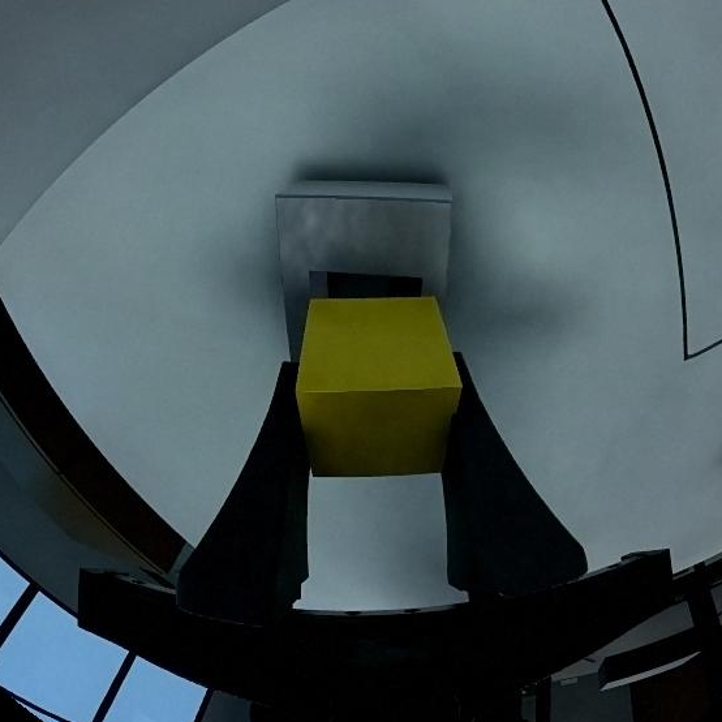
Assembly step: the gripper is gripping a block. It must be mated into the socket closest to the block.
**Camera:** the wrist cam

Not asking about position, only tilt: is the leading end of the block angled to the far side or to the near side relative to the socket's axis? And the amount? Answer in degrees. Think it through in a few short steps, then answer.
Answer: Leading end at (372,346)
30 mm back along its center line: (376,412)
If it were straight, that would be at (356,403)
The difference has a component of 4.4 px to the far side
At about 2.5 px/mm, that's 4.4 / 2.5 = 1.8 mm
Its back end leans asin(1.8 / 30) = 3° that way, so its leading end points to the near side
=> 3 deg to the near side
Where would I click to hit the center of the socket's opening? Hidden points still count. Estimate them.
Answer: (364,324)
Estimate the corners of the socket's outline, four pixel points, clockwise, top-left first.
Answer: (308,270), (422,277), (415,372), (315,362)
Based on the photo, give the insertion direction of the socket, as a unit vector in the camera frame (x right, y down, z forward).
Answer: [0.17, -0.36, 0.92]
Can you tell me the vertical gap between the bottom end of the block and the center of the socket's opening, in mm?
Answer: 13.1
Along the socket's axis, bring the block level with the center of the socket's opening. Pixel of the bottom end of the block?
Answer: (378,326)
